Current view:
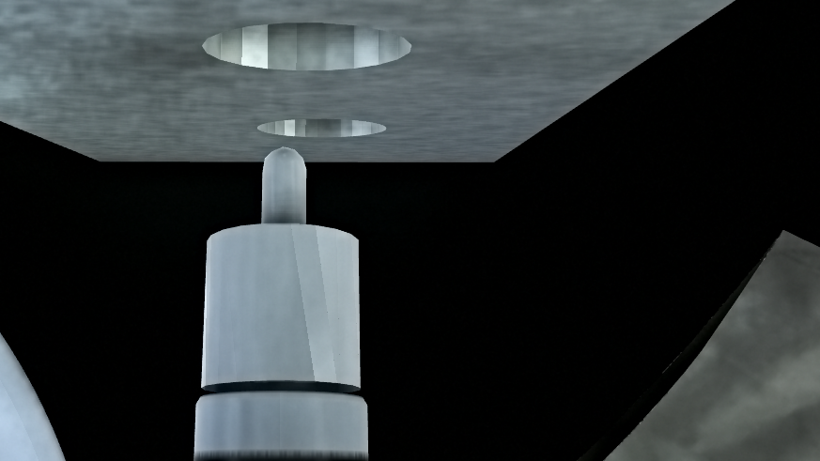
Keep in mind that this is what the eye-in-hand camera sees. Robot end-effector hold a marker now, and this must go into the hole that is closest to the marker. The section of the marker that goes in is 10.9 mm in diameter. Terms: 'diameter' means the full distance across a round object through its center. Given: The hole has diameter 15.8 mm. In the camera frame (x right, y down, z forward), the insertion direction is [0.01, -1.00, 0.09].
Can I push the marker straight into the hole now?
No. Tilt the marker's tail end 13° away from the camera, pivoting on its leading end. Then guide it straight in.
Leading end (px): (284, 148)
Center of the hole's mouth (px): (307, 49)
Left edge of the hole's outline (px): (202, 48)
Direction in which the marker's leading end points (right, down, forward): [0.00, -0.95, 0.31]
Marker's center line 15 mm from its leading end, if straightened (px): (283, 350)
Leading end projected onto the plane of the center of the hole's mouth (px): (285, 47)
